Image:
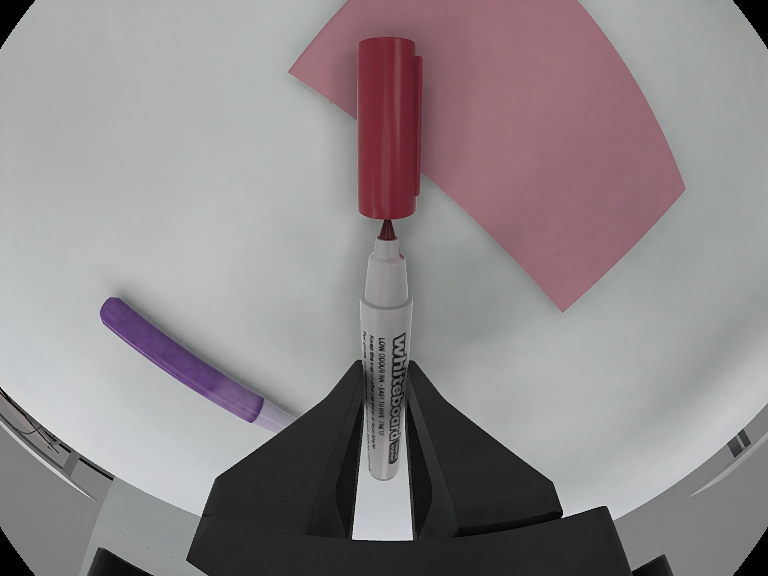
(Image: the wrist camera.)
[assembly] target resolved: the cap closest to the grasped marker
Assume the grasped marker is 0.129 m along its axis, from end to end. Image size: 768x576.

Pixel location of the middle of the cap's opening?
[387, 209]
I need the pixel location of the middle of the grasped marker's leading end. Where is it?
[387, 216]
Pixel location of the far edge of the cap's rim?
[387, 201]
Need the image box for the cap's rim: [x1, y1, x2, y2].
[361, 201, 412, 218]
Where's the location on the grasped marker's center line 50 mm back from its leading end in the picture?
[385, 358]
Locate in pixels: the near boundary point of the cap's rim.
[387, 218]
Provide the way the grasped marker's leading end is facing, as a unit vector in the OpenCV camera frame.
[0.01, -0.89, -0.46]
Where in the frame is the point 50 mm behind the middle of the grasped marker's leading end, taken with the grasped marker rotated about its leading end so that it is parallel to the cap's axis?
[387, 348]
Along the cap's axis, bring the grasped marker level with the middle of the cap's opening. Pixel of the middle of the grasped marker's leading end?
[387, 207]
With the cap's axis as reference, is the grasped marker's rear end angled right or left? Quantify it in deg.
Left, 1°
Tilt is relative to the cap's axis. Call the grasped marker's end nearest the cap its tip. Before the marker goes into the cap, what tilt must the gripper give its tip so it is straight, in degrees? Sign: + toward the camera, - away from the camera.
+7°
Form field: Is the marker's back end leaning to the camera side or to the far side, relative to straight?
The back end leans 7° to the camera side.
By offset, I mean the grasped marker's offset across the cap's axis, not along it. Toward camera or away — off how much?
1.5 mm away from the camera.
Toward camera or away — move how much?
1.5 mm toward the camera.
